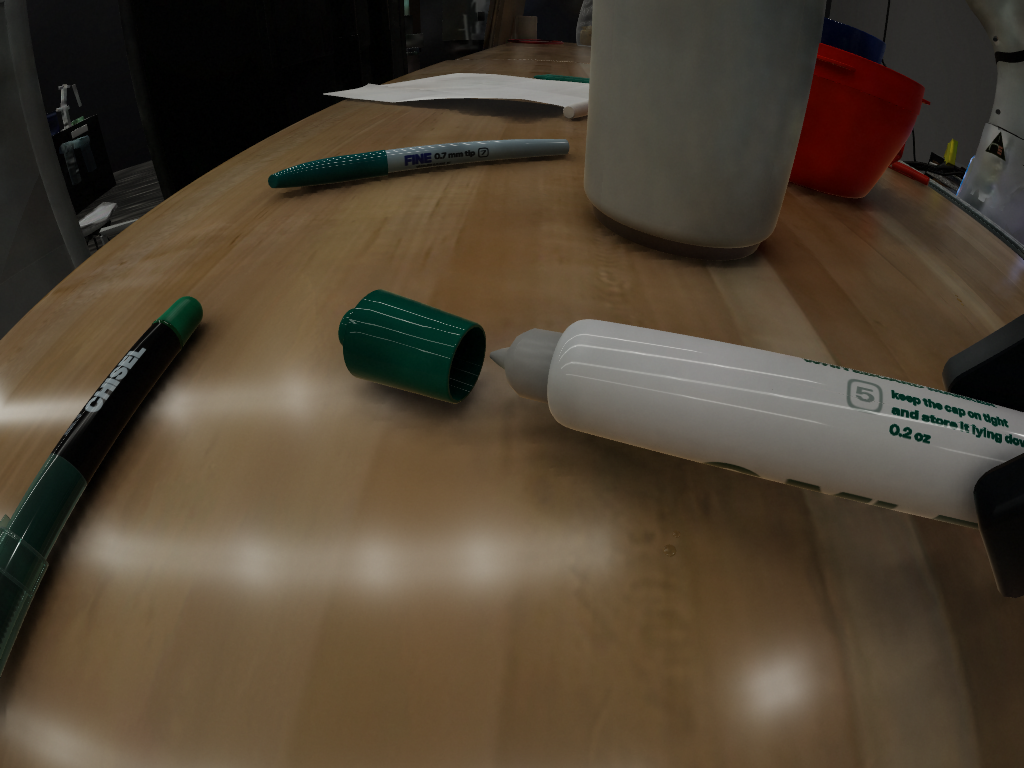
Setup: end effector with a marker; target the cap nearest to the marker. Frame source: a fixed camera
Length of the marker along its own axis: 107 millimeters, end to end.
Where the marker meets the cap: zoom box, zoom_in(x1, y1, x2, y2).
zoom_in(370, 140, 800, 570)
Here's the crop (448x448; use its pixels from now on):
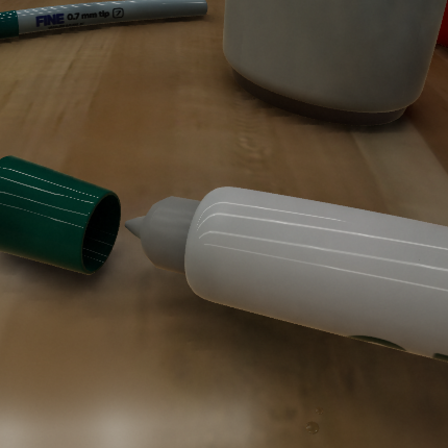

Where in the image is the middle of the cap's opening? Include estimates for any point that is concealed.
(102, 233)

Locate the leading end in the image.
(126, 224)

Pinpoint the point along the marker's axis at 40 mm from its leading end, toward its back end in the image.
(368, 276)

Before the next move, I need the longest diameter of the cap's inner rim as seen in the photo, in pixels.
79 px

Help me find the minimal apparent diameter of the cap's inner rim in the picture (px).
31 px

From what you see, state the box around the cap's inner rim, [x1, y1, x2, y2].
[82, 194, 119, 271]

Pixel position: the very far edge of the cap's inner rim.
(115, 236)

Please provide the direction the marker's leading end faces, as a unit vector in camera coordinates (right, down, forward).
[-0.85, -0.20, 0.49]

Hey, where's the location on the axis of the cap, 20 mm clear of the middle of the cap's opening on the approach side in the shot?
(212, 267)

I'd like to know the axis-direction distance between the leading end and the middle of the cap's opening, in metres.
0.0041 m

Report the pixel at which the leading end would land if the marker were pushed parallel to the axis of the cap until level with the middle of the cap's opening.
(104, 217)

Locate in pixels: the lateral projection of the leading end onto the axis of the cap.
(123, 239)

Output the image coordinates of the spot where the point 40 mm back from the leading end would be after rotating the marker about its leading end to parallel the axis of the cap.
(361, 296)

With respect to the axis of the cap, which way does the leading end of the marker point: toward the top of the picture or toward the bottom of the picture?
down

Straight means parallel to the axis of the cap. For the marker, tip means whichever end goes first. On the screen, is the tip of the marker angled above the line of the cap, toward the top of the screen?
No

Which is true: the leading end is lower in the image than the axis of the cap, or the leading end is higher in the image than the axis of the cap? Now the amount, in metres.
higher, 0.0027 m

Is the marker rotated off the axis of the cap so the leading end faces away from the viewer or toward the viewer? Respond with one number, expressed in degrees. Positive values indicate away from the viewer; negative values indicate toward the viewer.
12.3

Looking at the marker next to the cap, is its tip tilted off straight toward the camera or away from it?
Its tip is tilted off away from the camera.
